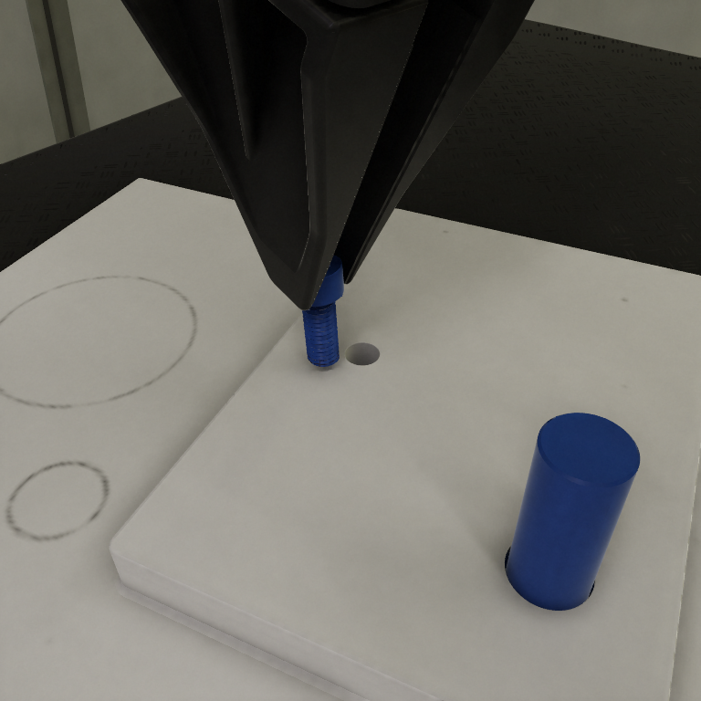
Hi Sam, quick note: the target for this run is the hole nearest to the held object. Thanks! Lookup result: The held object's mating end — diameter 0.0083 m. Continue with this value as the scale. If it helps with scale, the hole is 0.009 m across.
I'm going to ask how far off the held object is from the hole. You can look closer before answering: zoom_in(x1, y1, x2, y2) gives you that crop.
zoom_in(210, 240, 390, 420)
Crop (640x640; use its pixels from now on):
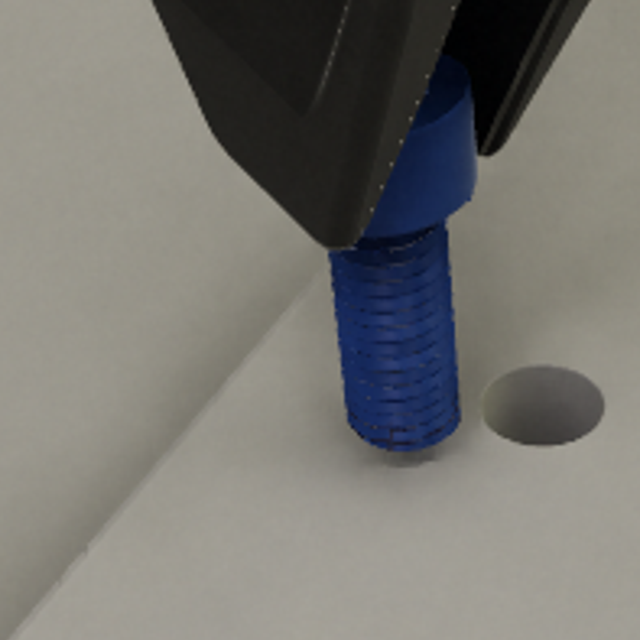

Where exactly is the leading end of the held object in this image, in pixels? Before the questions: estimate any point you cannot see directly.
(403, 416)

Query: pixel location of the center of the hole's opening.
(541, 403)

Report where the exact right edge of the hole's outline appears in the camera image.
(603, 402)

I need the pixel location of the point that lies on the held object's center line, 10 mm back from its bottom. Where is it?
(392, 305)

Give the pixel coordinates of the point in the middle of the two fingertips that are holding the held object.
(347, 145)

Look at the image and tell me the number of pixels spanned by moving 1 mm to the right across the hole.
13.6

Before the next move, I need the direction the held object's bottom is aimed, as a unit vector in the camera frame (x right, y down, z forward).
[0.06, 0.77, 0.63]

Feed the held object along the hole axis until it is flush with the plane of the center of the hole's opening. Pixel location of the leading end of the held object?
(404, 437)

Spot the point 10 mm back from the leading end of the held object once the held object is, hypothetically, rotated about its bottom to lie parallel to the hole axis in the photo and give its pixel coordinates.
(399, 307)

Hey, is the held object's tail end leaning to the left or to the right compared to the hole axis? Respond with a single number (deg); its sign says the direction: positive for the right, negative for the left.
-2.9

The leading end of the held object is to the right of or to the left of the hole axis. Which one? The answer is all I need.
left

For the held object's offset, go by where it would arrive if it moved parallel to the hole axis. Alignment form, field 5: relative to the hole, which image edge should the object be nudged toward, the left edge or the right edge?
Right edge

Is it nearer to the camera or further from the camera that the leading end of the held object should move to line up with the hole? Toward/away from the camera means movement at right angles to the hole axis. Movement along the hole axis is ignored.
further

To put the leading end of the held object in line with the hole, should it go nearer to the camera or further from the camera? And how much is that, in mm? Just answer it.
3.5 mm further
